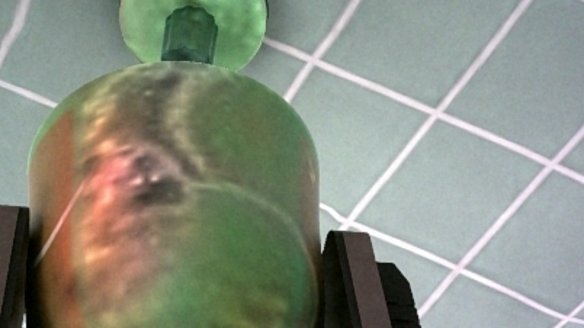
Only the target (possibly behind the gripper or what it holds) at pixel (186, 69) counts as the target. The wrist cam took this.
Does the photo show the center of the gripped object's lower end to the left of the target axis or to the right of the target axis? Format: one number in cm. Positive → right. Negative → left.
+0.05

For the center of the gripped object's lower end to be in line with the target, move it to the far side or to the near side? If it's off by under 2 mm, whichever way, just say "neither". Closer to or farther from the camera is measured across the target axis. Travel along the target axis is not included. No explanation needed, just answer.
Far side

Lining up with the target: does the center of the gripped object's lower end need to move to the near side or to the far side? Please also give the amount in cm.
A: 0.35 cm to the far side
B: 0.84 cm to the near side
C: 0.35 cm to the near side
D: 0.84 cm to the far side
A

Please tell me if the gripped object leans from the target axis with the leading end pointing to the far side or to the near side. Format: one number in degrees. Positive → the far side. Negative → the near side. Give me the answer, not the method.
-1

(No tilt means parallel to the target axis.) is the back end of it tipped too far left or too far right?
right
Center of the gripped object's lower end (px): [173, 178]
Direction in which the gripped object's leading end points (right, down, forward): [0.00, -0.68, 0.73]
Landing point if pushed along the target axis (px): [189, 57]
